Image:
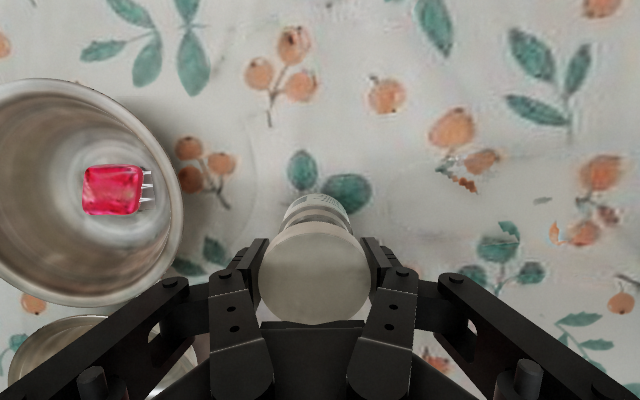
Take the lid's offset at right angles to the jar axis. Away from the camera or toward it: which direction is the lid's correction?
Away from the camera.
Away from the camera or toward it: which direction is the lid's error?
Toward the camera.
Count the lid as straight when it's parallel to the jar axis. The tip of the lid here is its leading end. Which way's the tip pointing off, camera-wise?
Toward the camera.
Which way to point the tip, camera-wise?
Away from the camera.
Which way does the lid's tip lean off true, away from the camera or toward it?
Toward
